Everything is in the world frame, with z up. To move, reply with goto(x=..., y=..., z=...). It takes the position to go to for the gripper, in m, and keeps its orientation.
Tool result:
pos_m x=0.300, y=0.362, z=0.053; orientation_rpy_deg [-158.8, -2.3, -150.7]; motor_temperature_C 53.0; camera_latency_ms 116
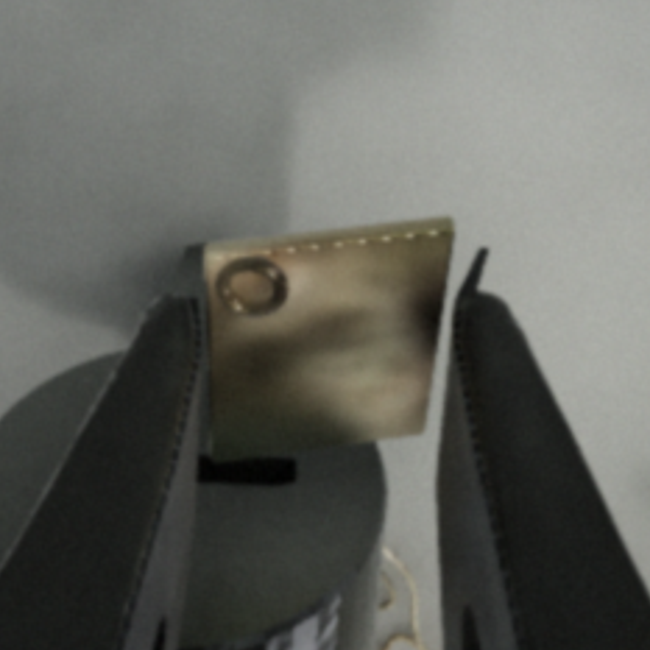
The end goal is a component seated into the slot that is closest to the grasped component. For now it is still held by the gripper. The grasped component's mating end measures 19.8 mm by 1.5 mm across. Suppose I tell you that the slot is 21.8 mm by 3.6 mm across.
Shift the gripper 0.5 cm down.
goto(x=0.300, y=0.362, z=0.048)
